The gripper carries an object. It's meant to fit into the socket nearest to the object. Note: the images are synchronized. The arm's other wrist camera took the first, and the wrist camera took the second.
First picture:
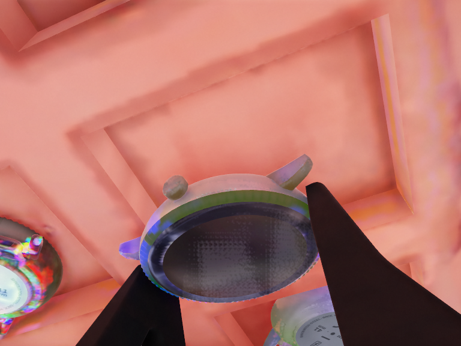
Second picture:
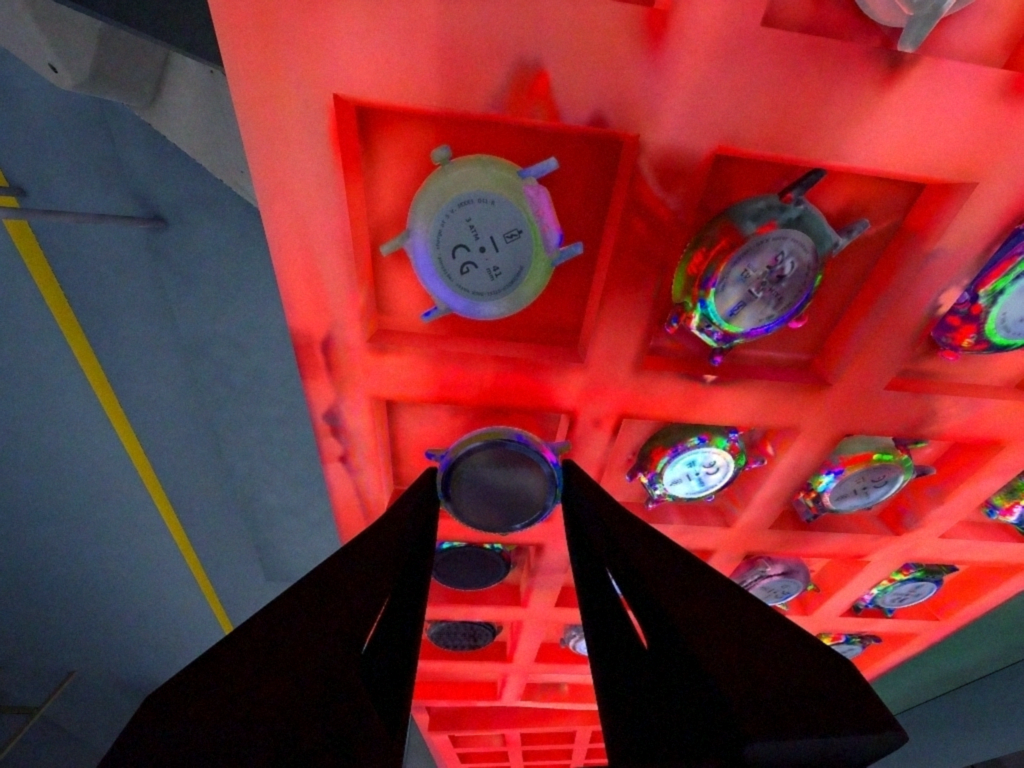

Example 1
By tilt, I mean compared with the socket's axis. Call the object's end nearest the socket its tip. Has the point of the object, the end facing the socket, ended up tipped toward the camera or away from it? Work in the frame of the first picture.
Toward the camera
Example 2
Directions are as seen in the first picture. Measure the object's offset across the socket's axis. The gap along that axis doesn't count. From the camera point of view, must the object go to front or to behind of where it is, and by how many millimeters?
To front, 7.8 mm
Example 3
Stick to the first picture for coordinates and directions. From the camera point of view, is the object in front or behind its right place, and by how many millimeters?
Behind, 7.8 mm
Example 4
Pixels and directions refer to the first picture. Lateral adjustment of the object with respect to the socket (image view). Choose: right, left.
Right
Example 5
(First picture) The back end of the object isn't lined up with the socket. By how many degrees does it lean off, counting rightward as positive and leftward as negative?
+3°
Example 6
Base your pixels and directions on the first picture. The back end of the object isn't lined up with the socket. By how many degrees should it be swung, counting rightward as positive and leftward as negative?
-3°
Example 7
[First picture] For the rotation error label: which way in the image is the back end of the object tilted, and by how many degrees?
Right, 3°
